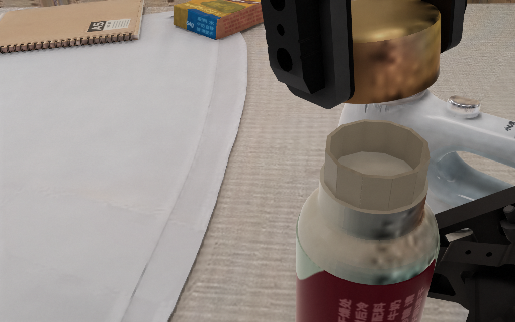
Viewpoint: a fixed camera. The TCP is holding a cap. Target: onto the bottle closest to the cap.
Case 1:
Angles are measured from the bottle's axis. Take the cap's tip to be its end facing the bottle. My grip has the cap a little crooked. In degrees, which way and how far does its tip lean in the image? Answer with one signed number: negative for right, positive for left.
-6.9°
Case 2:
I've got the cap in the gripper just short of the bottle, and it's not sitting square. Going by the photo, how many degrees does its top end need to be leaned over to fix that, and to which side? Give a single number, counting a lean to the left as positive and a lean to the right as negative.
-6.9°
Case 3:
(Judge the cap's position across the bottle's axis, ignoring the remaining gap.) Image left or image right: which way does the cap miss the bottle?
Image left
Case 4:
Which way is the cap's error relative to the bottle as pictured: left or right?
Left
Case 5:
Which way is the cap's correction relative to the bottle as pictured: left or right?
Right
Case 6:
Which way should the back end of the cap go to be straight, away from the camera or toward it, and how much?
Toward the camera, 4.1 degrees.
